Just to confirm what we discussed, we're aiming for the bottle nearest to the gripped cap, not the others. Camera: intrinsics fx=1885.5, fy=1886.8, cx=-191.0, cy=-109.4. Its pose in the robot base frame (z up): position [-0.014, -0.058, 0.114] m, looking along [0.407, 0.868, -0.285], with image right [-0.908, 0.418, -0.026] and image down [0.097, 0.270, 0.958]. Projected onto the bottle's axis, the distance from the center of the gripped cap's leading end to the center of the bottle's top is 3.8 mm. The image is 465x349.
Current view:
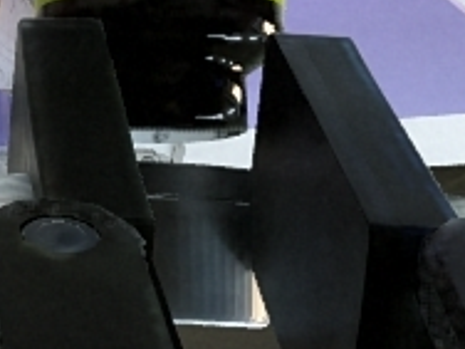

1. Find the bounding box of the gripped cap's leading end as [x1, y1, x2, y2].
[42, 159, 274, 180]
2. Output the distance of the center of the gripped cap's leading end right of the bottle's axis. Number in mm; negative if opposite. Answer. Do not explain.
-0.6
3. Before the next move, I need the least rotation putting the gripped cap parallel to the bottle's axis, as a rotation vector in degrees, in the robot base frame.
[3, -3, 0]
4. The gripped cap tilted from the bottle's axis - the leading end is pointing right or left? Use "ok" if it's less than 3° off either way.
ok
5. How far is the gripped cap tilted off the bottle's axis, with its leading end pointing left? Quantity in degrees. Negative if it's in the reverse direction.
-2
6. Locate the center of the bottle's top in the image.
(161, 130)
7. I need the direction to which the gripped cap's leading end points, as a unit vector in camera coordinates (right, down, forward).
[0.05, -0.98, 0.21]
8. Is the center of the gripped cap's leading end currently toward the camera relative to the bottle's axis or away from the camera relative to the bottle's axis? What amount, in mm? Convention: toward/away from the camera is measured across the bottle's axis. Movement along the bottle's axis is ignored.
Away, 0.3 mm
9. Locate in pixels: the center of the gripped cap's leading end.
(156, 170)
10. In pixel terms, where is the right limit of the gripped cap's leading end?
(273, 175)
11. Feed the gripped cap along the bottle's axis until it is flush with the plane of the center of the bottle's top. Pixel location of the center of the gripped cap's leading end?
(155, 130)
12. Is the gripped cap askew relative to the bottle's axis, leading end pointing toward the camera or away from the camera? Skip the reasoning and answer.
Toward
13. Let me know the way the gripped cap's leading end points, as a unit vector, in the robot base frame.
[-0.06, -0.05, -1.00]
